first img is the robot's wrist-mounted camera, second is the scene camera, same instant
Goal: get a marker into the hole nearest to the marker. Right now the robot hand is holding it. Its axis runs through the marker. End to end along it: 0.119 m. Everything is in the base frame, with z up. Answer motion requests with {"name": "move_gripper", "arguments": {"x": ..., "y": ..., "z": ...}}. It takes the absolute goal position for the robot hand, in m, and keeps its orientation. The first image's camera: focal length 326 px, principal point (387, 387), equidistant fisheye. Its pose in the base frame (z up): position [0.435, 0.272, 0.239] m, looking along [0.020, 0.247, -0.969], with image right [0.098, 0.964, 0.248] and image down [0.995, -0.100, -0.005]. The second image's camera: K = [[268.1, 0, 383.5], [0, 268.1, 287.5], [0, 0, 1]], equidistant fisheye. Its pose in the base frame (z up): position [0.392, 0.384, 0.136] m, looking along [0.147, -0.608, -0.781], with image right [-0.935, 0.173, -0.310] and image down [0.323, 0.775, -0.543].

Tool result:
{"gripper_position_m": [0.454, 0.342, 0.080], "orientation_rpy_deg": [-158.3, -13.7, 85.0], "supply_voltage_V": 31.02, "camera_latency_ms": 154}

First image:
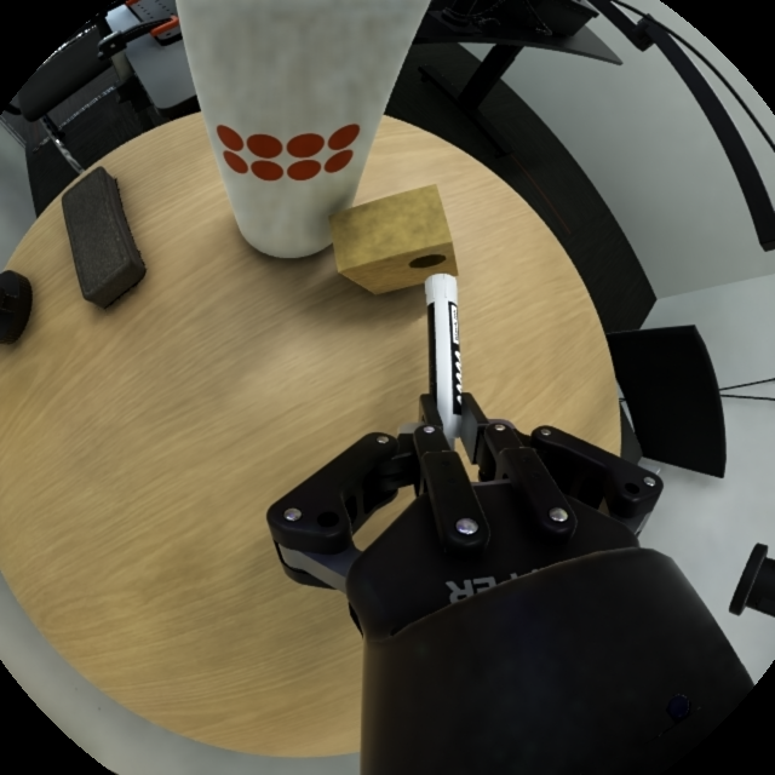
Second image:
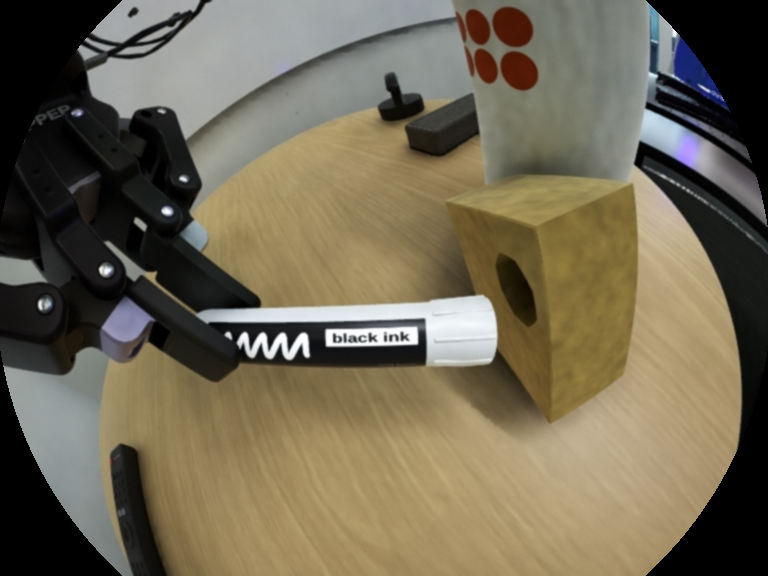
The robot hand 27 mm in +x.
{"name": "move_gripper", "arguments": {"x": 0.481, "y": 0.342, "z": 0.080}}

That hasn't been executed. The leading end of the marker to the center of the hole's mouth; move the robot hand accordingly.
{"name": "move_gripper", "arguments": {"x": 0.442, "y": 0.334, "z": 0.082}}
